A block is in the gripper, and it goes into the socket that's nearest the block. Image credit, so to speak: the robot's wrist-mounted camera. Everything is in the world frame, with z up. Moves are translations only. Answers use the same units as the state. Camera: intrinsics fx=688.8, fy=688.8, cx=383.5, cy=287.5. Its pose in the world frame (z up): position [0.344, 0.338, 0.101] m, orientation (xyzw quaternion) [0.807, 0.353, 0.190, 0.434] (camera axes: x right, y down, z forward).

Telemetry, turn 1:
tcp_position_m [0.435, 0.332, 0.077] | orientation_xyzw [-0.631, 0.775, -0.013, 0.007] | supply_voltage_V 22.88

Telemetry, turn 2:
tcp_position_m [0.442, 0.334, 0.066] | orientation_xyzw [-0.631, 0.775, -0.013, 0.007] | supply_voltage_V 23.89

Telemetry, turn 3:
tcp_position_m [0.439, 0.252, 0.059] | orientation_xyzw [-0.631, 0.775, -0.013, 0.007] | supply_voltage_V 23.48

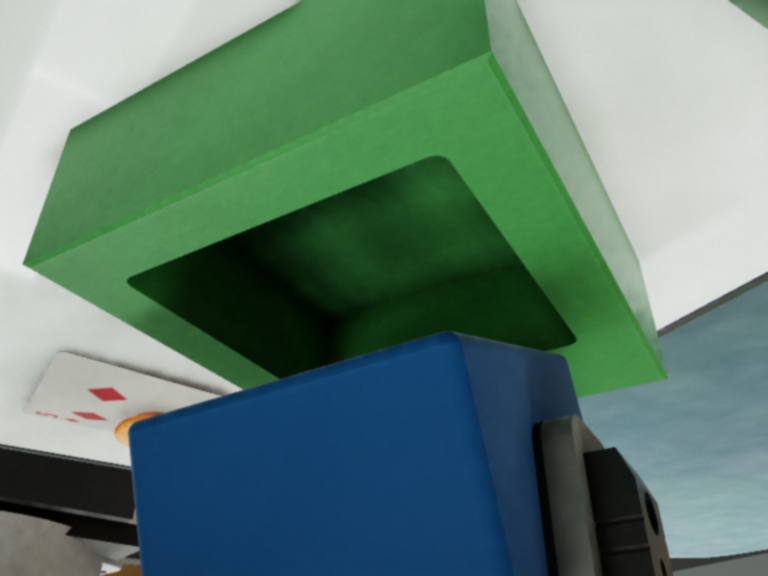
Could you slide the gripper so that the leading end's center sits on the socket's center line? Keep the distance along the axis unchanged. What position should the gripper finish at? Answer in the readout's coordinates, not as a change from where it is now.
[0.437, 0.253, 0.059]
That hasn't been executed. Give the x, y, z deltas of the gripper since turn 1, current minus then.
[0.004, -0.080, -0.018]
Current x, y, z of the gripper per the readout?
[0.439, 0.252, 0.059]
